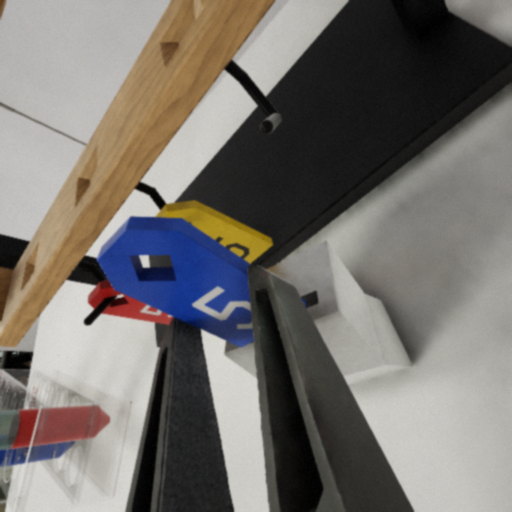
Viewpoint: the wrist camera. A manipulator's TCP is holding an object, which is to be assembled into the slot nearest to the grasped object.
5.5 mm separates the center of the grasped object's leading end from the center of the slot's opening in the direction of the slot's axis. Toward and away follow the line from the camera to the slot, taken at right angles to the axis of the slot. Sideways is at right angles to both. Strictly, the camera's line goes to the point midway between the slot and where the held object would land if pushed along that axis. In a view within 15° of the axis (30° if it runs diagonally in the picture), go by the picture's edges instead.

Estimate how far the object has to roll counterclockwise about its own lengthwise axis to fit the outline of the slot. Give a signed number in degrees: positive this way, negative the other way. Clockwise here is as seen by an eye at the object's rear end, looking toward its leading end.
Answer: -1

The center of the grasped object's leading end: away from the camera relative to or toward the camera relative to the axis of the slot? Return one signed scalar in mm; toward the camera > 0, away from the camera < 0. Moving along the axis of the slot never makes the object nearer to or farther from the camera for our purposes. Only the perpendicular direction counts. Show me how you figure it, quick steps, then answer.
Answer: Leading end at x=271, y=325, slot at x=280, y=311
Gap along the axis ≈ 5.5 mm
Pushed straight in, it lands at x=280, y=333
Its miss has a component of 14.8 px toward the camera
Scale that way ≈ 1.92 px/mm
Offset = 14.8 / 1.92 = 7.7 mm
So: +7.7

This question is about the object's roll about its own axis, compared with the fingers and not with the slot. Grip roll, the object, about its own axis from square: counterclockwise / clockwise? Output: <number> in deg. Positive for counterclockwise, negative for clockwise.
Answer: +1

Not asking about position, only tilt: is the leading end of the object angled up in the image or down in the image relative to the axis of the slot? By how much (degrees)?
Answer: Up, 10 degrees
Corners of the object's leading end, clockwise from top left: x=241, y=335, x=305, y=300, x=308, y=313, x=241, y=348
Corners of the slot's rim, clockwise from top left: x=247, y=318, x=316, y=290, x=318, y=303, x=246, y=331
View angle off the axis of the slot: 48 degrees
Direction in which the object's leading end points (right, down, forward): [0.69, 0.48, 0.54]
